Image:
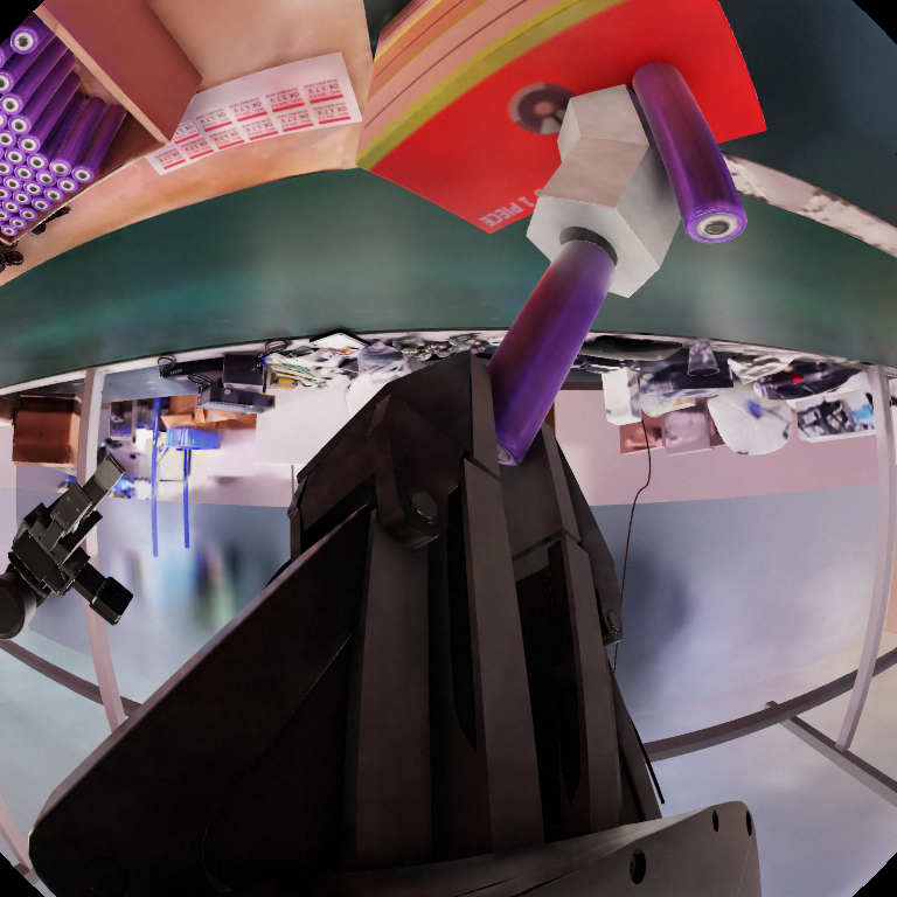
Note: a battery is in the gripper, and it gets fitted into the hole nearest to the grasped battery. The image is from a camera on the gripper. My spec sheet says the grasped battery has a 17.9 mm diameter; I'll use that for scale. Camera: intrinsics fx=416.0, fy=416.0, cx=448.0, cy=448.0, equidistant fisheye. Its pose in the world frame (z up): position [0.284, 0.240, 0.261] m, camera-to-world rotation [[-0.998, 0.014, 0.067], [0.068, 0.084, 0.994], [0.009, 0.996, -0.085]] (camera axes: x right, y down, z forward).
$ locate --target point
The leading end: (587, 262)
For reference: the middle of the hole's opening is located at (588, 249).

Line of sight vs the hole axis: 55°
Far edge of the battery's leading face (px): (577, 280)

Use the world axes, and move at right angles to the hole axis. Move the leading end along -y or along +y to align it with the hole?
+y

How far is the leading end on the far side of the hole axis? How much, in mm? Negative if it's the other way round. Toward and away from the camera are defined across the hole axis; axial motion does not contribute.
-2

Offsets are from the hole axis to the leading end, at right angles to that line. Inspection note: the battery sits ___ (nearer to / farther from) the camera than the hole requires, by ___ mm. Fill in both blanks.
Nearer to, 2 mm
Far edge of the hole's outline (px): (579, 264)
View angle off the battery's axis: 44°

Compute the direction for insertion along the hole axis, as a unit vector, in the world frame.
[-0.53, 0.00, -0.85]
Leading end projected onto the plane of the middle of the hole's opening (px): (594, 249)
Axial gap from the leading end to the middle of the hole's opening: 6 mm
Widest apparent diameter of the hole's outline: 65 px
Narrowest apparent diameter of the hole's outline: 35 px

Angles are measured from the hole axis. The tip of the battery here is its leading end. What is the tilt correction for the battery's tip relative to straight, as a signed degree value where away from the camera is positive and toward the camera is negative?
-12°

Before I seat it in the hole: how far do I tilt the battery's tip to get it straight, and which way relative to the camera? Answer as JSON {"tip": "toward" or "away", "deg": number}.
{"tip": "toward", "deg": 12}
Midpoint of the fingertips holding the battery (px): (473, 426)
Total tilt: 12°
